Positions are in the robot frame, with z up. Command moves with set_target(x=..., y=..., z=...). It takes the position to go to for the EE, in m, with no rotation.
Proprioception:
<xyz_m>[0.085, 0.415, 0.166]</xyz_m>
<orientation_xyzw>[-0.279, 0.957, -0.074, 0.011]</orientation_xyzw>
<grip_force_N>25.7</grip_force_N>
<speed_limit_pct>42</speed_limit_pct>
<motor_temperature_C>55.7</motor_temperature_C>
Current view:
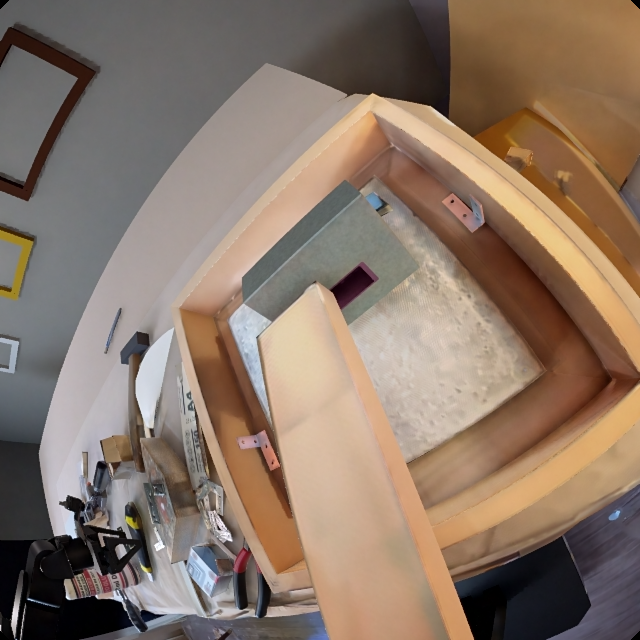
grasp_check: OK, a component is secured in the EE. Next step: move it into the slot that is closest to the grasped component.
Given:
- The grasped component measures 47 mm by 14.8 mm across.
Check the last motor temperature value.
55.7 C
